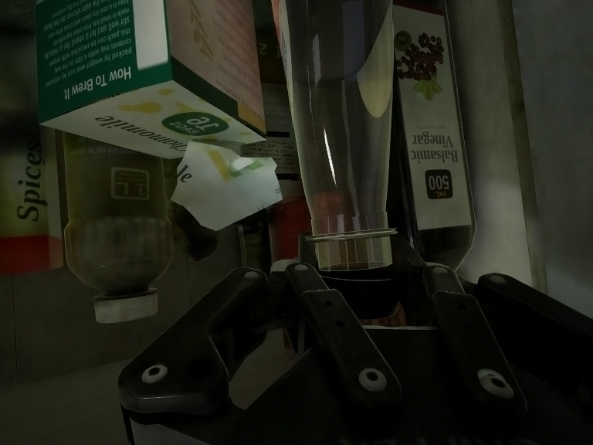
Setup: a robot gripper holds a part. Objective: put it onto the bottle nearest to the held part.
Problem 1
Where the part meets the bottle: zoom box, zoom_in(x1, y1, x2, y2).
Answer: zoom_in(290, 200, 440, 350)
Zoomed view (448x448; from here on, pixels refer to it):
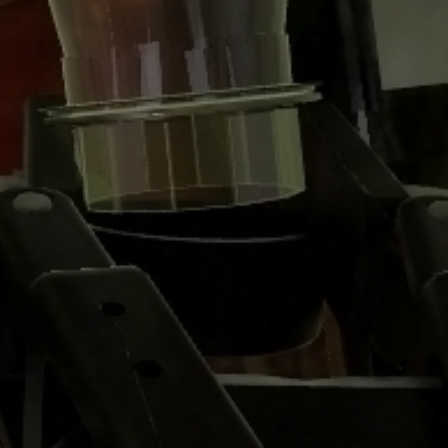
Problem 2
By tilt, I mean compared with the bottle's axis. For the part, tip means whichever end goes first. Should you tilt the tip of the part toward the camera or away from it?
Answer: away
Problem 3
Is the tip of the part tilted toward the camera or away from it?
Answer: toward
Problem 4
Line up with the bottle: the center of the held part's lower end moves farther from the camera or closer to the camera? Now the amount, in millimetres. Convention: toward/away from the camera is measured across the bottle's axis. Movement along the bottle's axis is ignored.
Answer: Hard to tell from this view: somewhere between 1.0 mm closer and 13.0 mm farther. A closer look or another angle would help.
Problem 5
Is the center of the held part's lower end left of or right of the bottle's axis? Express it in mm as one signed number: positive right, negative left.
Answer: +0.2
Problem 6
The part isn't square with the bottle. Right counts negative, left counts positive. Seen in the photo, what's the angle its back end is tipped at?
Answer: 7°
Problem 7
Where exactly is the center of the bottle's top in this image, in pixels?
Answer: (187, 197)
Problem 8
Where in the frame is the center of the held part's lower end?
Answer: (190, 216)
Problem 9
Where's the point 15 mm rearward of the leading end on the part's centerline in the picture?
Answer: (188, 313)
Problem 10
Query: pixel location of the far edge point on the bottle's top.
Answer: (186, 186)
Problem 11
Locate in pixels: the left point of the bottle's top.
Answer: (76, 205)
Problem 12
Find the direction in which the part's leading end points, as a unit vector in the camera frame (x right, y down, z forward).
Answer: [0.03, -1.00, -0.01]
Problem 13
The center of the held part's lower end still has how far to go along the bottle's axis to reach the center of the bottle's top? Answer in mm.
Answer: 3.0 mm
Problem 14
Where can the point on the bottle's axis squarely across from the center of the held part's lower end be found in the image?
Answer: (189, 216)
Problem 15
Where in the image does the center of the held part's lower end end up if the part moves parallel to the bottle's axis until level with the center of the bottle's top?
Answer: (188, 197)
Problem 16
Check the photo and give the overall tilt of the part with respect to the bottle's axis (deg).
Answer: 7 deg
